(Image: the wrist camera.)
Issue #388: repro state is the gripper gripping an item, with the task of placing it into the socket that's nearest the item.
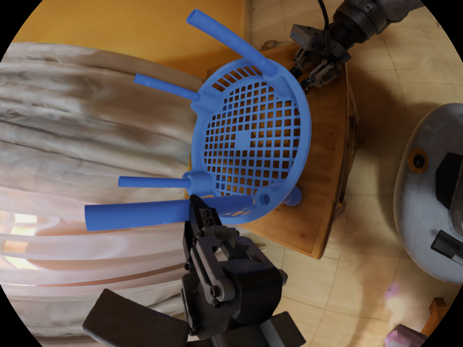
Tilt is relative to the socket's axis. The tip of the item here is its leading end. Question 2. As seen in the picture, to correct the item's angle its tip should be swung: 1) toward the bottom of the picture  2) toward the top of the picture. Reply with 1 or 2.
1

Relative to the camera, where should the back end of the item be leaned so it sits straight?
Toward the camera

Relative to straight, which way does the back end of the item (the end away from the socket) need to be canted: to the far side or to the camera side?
Camera side

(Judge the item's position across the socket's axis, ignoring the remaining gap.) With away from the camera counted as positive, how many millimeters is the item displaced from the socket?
-5.1 mm

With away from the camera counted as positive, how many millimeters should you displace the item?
5.1 mm

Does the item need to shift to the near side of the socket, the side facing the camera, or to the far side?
far
